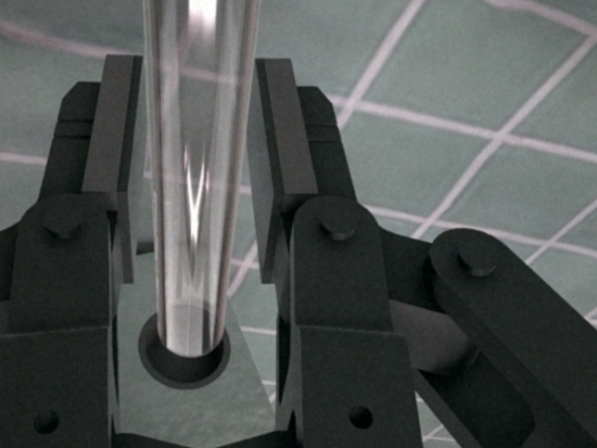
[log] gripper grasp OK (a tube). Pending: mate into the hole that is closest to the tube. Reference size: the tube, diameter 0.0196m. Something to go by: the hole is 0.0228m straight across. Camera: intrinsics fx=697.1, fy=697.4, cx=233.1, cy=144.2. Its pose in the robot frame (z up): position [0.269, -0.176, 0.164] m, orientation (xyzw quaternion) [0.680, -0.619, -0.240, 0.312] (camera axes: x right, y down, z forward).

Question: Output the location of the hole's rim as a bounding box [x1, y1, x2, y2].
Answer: [145, 310, 223, 382]

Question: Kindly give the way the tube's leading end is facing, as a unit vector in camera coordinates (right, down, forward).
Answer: [-0.06, 0.64, 0.76]

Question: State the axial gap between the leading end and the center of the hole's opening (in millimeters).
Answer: 2.7 mm

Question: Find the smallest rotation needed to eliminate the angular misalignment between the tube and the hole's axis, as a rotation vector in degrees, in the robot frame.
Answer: [0, 4, -6]

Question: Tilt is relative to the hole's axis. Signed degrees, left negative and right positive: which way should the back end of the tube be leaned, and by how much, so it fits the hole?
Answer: +5°

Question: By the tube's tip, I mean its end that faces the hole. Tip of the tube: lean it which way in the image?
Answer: Left

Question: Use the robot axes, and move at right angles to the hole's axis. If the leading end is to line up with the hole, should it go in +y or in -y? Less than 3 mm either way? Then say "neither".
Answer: neither

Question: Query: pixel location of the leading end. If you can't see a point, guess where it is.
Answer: (190, 326)

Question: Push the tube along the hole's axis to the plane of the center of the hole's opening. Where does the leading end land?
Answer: (189, 331)

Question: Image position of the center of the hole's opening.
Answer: (184, 345)

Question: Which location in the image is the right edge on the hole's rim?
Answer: (223, 353)

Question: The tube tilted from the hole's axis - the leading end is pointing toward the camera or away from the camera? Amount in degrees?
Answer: away, 5 deg

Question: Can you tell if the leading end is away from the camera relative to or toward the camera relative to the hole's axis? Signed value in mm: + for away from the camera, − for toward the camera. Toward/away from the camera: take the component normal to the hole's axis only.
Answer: 4.8

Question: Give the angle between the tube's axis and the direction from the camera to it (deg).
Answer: 25 deg
